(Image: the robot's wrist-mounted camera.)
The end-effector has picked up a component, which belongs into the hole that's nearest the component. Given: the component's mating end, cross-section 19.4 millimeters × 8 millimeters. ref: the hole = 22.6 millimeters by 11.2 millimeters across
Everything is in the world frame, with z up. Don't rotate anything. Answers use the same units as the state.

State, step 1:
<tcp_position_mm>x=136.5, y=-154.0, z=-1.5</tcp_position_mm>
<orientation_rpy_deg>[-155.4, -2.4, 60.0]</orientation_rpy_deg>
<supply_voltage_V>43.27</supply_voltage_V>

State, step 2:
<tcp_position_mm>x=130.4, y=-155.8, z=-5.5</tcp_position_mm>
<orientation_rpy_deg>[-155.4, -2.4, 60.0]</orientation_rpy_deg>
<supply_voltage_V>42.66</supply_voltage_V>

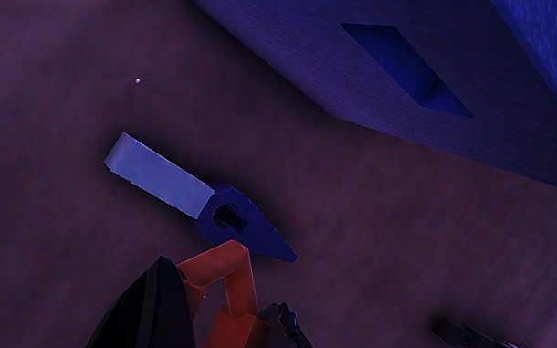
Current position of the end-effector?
x=130.4, y=-155.8, z=-5.5
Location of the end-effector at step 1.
x=136.5, y=-154.0, z=-1.5
